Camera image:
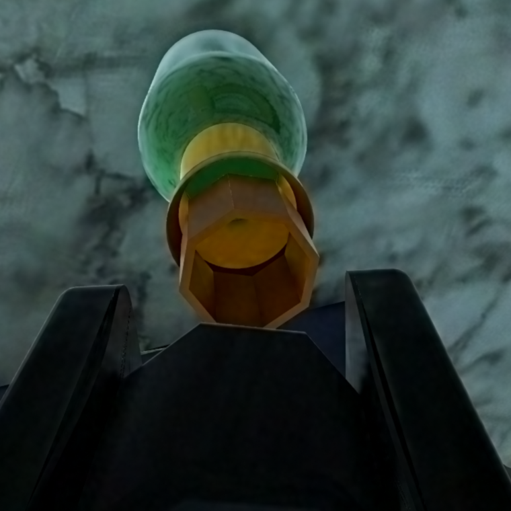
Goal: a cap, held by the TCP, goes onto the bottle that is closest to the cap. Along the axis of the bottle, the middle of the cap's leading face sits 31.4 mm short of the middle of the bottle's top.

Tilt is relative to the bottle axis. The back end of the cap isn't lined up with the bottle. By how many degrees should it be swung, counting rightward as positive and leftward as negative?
+4.9°

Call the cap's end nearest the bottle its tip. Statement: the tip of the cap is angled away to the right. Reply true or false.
true

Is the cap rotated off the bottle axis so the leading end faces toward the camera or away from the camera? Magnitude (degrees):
away, 1.3 degrees

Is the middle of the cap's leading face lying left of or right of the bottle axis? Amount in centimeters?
left, 0.4 cm

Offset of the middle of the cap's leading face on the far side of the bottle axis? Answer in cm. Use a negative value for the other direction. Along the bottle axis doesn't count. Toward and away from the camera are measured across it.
0.1

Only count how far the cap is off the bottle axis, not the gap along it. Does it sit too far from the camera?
Yes.
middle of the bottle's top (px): x=250, y=274
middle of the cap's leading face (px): x=239, y=426
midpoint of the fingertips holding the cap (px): x=238, y=346
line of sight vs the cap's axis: 38.5 degrees
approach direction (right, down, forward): [-0.11, -0.28, 0.95]
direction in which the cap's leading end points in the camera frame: [-0.02, -0.27, 0.96]
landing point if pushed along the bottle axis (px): x=225, y=286
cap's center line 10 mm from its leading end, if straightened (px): x=247, y=502
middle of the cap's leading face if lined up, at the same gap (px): x=276, y=408
